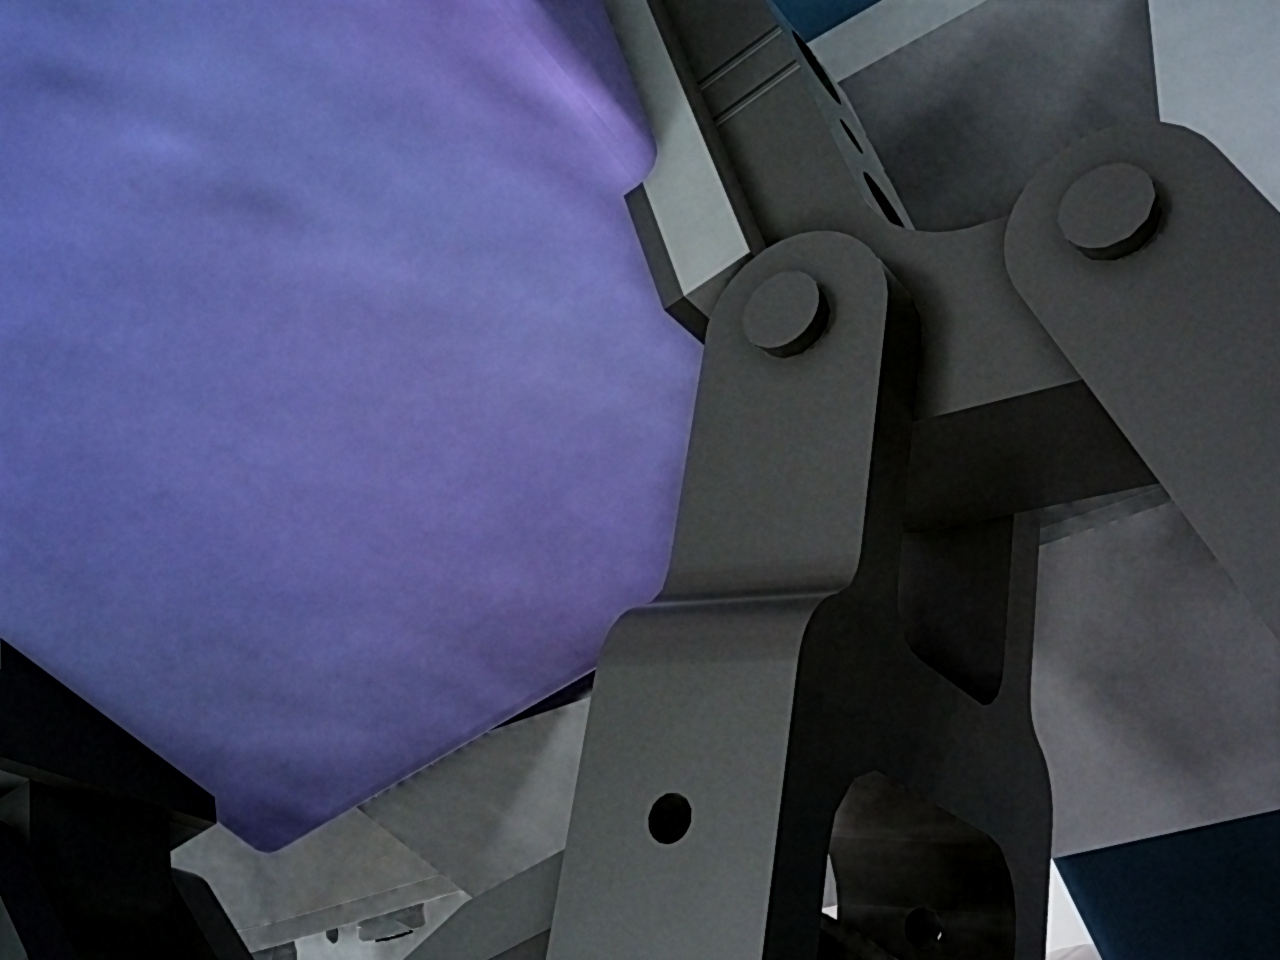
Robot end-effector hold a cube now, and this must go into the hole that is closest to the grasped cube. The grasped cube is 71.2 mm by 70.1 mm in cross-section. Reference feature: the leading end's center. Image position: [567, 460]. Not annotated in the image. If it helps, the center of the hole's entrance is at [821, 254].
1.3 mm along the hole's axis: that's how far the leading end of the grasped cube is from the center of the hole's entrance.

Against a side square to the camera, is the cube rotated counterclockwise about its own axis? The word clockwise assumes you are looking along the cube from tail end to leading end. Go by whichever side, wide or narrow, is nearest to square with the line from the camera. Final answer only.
no

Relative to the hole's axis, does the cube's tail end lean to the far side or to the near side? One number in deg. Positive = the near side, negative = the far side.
0

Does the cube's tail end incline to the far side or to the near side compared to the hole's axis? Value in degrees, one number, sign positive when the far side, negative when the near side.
0

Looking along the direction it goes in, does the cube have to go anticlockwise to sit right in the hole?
No
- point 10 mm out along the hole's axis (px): [766, 182]
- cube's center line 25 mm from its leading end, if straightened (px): [403, 290]
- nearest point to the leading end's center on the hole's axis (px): [814, 245]

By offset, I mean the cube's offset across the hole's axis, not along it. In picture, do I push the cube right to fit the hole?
Yes

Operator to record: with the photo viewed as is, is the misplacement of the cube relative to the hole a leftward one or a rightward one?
Leftward
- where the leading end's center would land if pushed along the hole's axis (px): [575, 468]

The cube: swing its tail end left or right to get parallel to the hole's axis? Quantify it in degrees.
1° left

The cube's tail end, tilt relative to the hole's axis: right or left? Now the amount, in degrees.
1° right
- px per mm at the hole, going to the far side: 4.5
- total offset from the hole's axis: 33.3 mm
